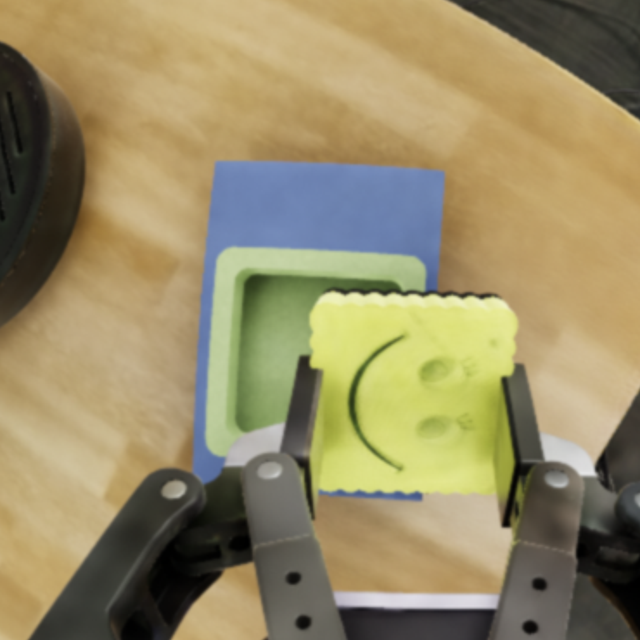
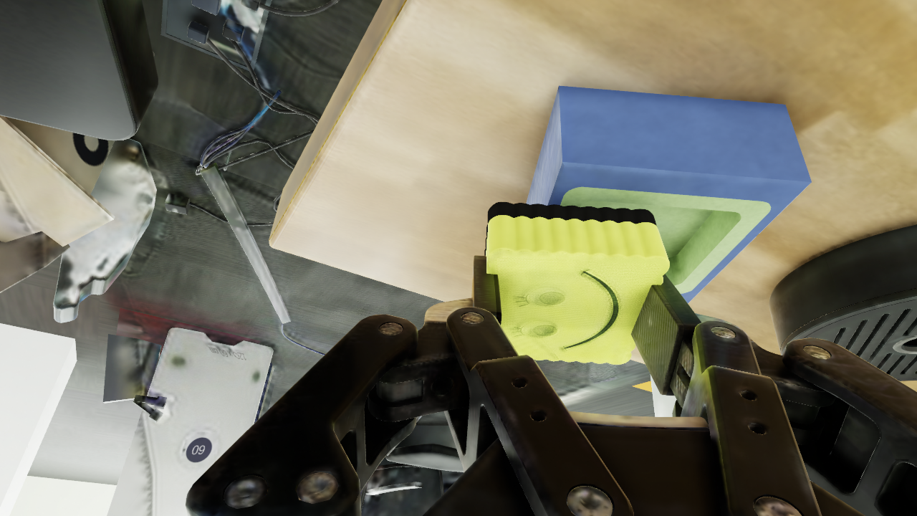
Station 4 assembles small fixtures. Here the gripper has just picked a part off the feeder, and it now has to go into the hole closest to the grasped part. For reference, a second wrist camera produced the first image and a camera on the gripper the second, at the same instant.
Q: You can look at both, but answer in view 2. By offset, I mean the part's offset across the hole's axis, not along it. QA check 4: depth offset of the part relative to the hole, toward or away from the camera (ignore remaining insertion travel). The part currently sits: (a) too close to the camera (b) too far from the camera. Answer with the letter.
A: a
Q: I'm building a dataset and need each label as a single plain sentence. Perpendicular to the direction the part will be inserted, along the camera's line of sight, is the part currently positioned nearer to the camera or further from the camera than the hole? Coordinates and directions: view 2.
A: It is positioned nearer to the camera.
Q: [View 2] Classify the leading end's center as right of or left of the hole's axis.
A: Left
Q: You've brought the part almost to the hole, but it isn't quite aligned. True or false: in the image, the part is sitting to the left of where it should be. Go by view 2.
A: True
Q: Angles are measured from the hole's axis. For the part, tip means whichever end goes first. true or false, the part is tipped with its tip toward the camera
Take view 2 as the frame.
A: false
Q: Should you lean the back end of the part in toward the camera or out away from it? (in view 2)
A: away
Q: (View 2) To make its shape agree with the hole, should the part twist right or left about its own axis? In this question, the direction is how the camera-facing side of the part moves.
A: Right
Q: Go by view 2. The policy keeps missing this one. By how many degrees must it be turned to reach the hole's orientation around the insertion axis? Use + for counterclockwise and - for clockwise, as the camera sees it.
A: -2°
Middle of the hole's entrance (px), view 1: (312,356)
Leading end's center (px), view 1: (409,378)
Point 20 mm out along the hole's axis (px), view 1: (304,354)
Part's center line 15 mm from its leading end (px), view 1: (410,396)
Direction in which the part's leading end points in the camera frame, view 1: [-0.03, -0.37, 0.93]
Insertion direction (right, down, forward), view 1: [-0.05, -0.09, 0.99]
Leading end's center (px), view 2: (559,264)
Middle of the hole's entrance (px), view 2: (636,248)
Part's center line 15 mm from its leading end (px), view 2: (563,297)
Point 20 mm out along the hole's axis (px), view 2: (643,299)
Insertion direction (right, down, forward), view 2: [0.06, -0.87, 0.50]
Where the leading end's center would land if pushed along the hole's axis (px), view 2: (558,235)
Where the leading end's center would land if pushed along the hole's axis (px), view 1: (408,377)
